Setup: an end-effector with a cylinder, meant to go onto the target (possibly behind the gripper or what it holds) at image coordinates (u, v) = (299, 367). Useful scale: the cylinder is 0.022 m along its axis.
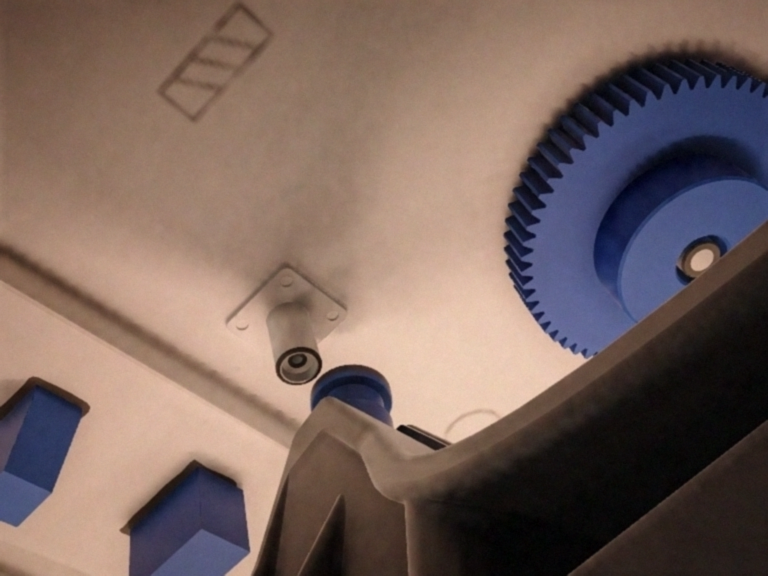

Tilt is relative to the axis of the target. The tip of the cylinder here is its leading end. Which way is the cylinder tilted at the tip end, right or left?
Right
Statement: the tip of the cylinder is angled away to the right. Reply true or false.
true
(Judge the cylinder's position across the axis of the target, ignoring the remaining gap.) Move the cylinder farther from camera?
No
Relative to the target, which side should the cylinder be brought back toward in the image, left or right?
Left
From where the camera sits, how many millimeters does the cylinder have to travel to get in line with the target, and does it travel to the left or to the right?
8 mm, to the left
